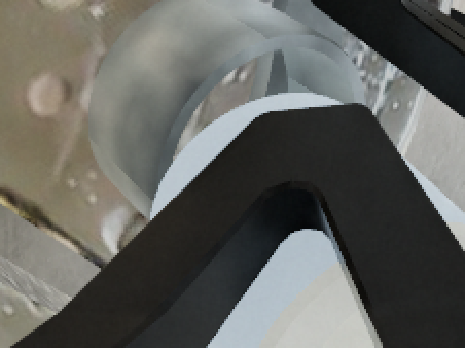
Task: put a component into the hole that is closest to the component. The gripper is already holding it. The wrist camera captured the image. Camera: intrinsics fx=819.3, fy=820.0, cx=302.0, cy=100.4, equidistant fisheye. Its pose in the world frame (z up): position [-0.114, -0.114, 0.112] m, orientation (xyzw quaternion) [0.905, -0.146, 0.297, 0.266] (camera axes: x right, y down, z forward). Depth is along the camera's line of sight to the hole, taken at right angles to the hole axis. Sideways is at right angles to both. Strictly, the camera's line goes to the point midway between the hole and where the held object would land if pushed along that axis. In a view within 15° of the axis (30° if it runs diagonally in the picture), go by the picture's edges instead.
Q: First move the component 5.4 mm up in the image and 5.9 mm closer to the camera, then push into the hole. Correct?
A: No. That move goes the wrong way. Tilt the component's tail end 9 deg up in the image and 6 deg farther from the camera, pivoting on its leading end. Shift the component 5.4 mm up in the image and 5.9 mm farther from the camera. Then guide it straight in.

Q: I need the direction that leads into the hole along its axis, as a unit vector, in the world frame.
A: [0.00, 0.00, -1.00]

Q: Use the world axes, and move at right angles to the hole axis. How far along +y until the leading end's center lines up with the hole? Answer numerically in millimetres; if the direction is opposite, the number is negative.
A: -2.2
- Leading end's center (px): [263, 198]
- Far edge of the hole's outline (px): [324, 200]
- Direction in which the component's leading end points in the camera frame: [-0.47, -0.46, 0.76]
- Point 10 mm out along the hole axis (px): [310, 186]

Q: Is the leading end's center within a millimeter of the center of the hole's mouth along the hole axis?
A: No
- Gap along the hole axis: 9.6 mm
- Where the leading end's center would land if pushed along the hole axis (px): [225, 167]
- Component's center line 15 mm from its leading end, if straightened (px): [332, 254]
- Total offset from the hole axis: 8.0 mm
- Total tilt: 10 deg
